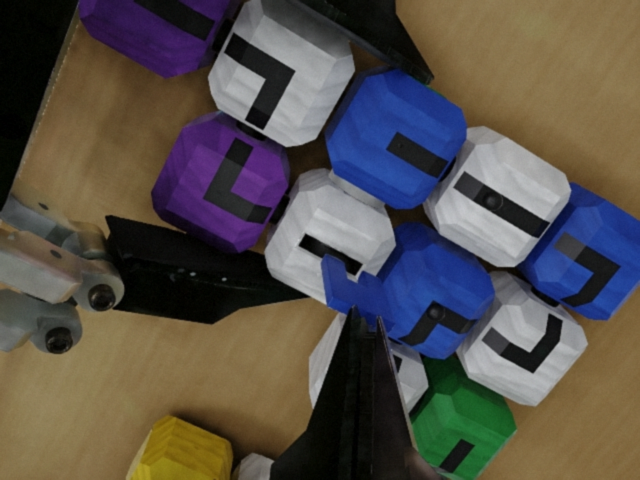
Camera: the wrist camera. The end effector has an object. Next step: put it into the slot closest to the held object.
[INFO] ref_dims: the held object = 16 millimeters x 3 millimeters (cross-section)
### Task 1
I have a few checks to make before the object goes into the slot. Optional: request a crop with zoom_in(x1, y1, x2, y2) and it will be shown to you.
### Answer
zoom_in(240, 190, 430, 380)
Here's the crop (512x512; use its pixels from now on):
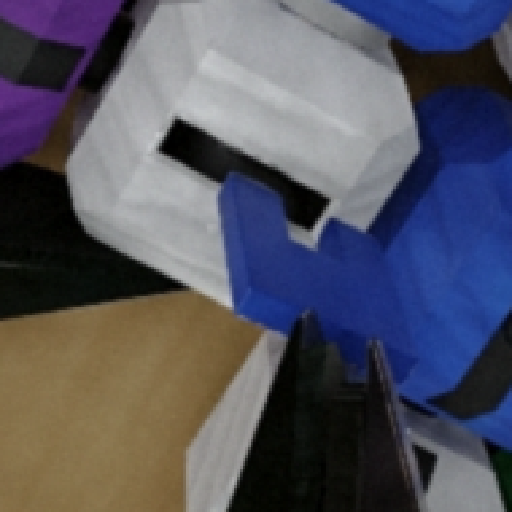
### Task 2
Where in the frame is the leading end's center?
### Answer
(295,205)
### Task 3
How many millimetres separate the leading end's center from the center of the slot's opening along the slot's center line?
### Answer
1.1 mm
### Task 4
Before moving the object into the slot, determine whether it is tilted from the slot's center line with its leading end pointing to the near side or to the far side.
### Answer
Near side
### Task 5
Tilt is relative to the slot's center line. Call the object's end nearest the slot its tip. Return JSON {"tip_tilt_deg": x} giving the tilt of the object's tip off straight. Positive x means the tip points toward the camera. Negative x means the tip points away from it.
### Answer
{"tip_tilt_deg": 6}
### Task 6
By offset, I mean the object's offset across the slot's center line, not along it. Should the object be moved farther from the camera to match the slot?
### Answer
No
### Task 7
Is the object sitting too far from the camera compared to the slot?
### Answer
Yes
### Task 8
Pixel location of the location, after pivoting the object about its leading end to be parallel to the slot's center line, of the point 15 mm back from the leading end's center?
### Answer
(308,274)
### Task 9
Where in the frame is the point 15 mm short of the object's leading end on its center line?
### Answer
(316,290)
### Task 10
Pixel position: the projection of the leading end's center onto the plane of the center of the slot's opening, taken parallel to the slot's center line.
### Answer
(294,200)
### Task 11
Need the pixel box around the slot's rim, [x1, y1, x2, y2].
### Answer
[156, 118, 332, 234]
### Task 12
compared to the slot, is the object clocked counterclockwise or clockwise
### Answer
counterclockwise
